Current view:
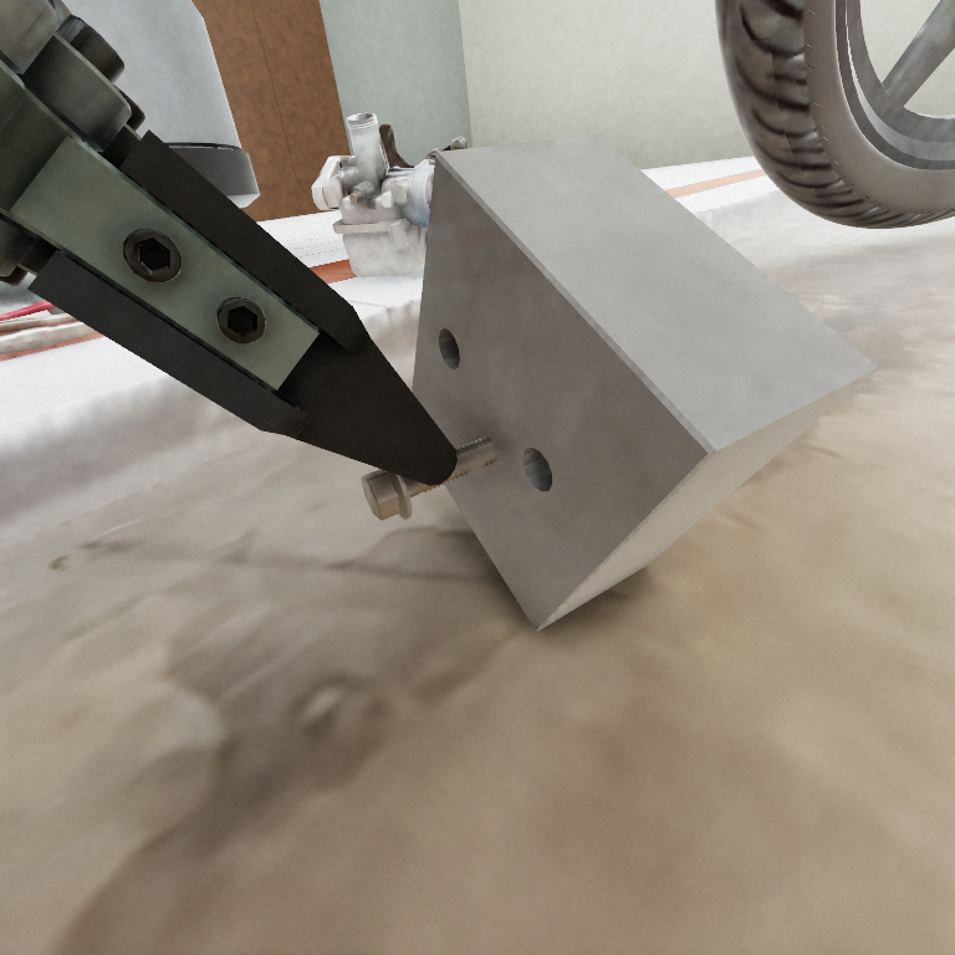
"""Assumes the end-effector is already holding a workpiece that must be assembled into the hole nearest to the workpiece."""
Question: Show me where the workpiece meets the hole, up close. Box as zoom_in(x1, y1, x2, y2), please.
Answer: zoom_in(350, 260, 620, 530)
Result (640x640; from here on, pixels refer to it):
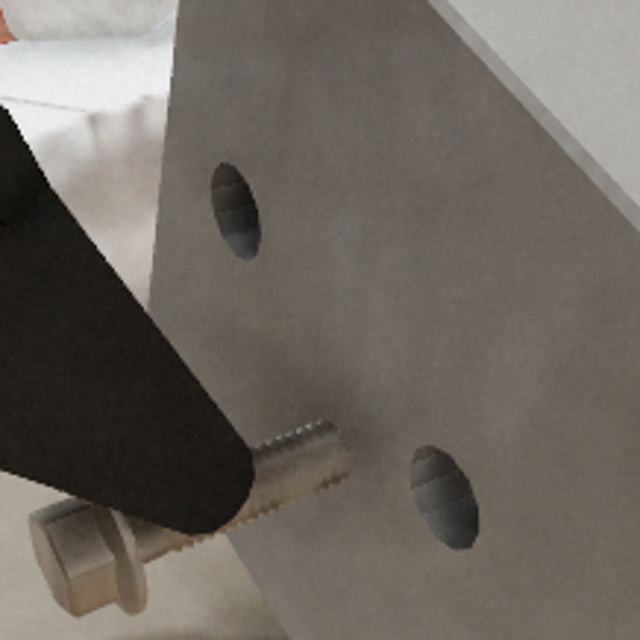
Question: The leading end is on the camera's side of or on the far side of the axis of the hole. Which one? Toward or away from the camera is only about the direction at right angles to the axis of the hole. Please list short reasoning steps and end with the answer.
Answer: Leading end at [336, 449], hole at [443, 498]
Gap along the axis ≈ 3.6 mm
Pushed straight in, it lands at [371, 435]
Its miss has a component of 42.1 px away from the camera
Scale that way ≈ 5.93 px/mm
Offset = 42.1 / 5.93 = 7.1 mm
Answer: Far side
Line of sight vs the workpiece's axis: 64 deg
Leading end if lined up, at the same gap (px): [407, 514]
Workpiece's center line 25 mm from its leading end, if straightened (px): [67, 557]
